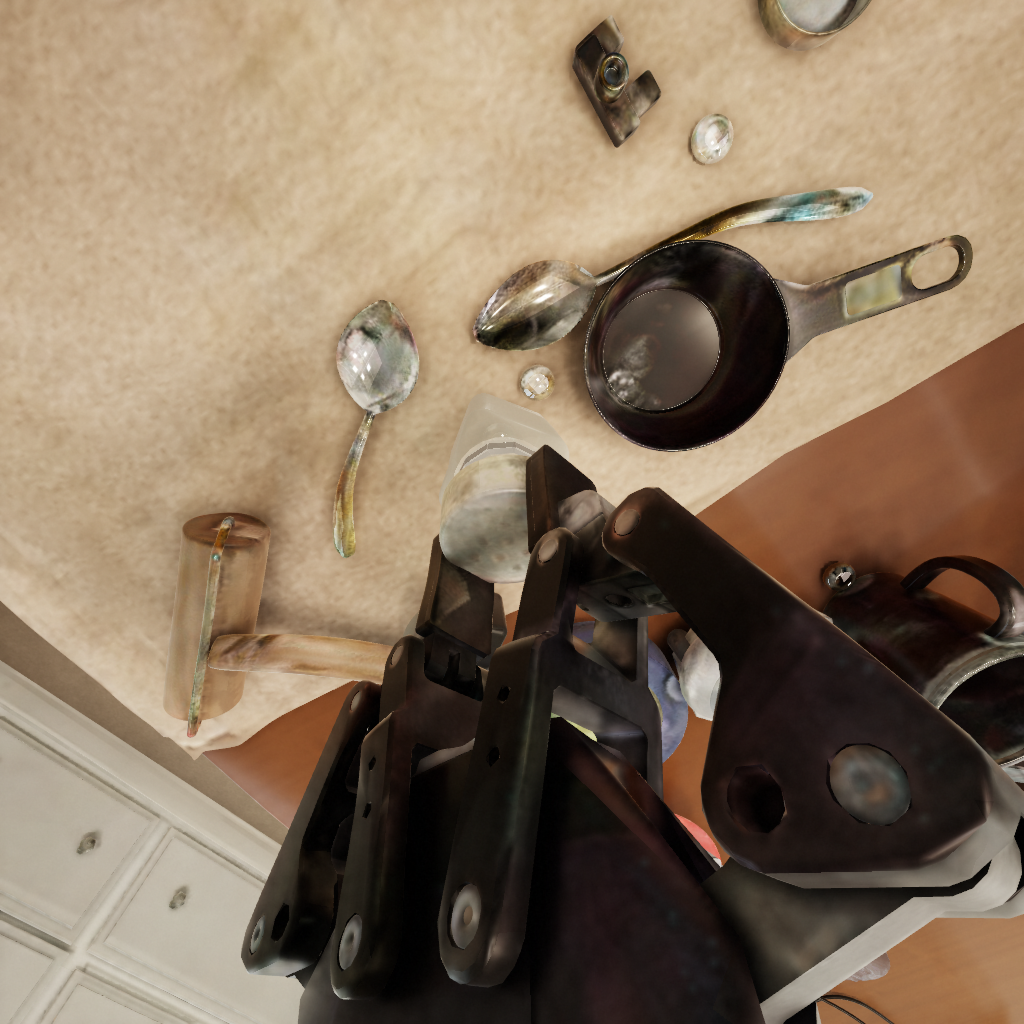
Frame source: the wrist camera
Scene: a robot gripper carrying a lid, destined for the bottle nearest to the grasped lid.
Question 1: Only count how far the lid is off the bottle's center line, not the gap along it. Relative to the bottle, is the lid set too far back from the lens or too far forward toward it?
Too far forward toward the lens, 2 mm.
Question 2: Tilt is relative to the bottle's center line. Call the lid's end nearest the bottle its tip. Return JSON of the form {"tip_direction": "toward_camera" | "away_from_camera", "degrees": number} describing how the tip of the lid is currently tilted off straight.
{"tip_direction": "toward_camera", "degrees": 26}
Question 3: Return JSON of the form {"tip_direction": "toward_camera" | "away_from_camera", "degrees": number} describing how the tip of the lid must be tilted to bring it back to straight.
{"tip_direction": "away_from_camera", "degrees": 26}
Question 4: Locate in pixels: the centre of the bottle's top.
(505, 498)
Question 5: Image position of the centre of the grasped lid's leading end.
(506, 504)
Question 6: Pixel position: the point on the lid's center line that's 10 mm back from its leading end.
(508, 527)
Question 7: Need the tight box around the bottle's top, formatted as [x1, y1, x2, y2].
[453, 446, 556, 545]
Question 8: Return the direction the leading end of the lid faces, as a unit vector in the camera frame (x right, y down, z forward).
[-0.06, -0.71, 0.70]
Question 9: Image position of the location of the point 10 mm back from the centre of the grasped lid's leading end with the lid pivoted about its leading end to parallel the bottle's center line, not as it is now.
(507, 515)
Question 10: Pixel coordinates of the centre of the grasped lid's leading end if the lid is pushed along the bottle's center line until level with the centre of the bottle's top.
(505, 493)
